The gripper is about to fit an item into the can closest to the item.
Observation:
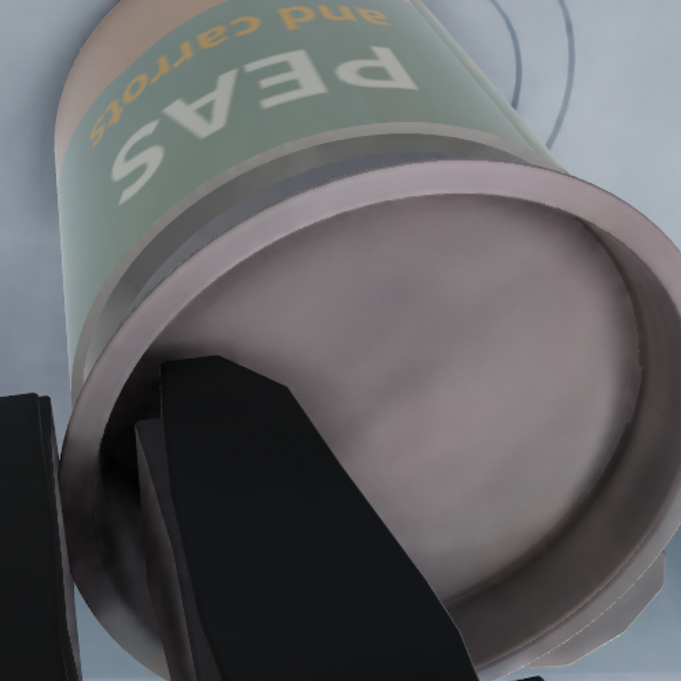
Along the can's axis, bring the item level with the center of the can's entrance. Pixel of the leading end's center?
[358, 368]
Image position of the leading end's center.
[377, 415]
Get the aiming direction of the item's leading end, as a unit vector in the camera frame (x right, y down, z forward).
[-0.22, -0.46, 0.86]
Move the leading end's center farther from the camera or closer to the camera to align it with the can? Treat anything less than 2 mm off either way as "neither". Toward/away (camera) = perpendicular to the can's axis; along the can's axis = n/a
neither
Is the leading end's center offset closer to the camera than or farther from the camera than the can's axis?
closer
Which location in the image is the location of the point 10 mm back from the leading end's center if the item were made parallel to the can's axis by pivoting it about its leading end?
[406, 485]
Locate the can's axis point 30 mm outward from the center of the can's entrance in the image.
[447, 596]
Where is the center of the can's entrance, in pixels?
[358, 375]
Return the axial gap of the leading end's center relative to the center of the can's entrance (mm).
7.6
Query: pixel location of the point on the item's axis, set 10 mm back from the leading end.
[407, 476]
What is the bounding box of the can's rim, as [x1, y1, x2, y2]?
[84, 133, 613, 559]
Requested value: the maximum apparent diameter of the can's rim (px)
547
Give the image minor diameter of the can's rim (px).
400
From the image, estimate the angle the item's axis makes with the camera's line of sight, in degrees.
40
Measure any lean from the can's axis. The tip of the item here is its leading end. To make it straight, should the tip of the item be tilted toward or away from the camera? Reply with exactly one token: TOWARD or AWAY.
TOWARD
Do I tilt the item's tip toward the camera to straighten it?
Yes.
